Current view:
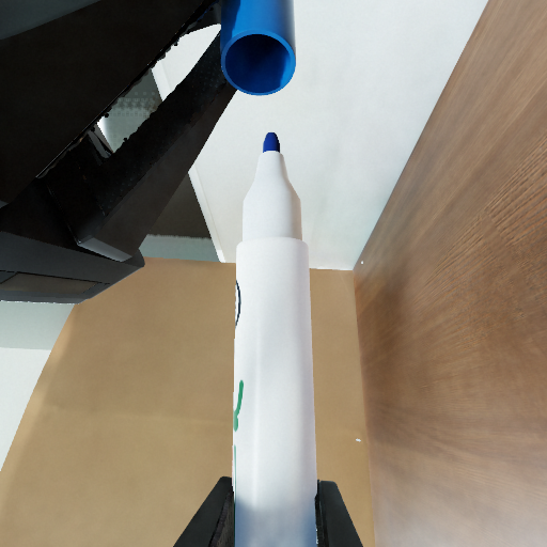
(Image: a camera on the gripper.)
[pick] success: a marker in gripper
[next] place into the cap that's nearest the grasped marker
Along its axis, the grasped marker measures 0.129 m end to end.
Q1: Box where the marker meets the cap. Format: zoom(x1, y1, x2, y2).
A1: zoom(90, 0, 400, 310)
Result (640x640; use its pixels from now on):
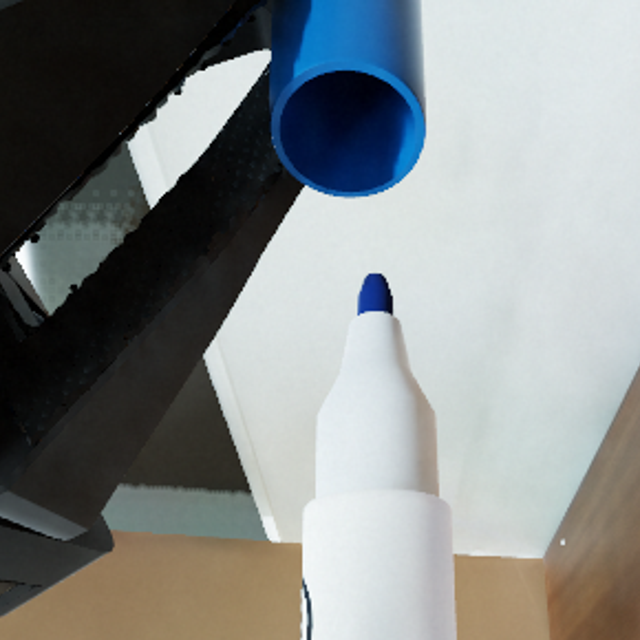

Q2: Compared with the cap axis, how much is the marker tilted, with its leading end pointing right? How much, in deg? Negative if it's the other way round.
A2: 0.4

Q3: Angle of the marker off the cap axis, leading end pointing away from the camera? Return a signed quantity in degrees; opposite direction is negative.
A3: 1.4

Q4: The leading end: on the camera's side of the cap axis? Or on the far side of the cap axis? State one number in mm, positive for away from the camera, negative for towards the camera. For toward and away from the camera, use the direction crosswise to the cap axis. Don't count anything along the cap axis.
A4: 9.6

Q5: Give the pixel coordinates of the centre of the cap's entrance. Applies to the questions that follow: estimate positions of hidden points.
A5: (348, 138)

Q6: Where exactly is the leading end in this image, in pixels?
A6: (375, 274)

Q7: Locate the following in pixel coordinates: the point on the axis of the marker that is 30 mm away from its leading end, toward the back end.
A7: (377, 533)

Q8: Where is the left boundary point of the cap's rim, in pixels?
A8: (279, 138)

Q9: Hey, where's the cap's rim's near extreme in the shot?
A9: (346, 69)

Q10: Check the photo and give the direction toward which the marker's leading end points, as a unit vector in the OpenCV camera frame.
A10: [-0.01, -0.98, 0.17]

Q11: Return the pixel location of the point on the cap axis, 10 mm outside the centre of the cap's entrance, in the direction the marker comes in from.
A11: (349, 229)

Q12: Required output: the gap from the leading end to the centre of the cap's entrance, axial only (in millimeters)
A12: 8.0 mm

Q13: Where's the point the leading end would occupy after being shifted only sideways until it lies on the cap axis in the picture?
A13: (349, 210)

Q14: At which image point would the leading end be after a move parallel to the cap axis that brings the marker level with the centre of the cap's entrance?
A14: (373, 211)

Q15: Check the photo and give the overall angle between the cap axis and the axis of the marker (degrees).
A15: 1.4 deg
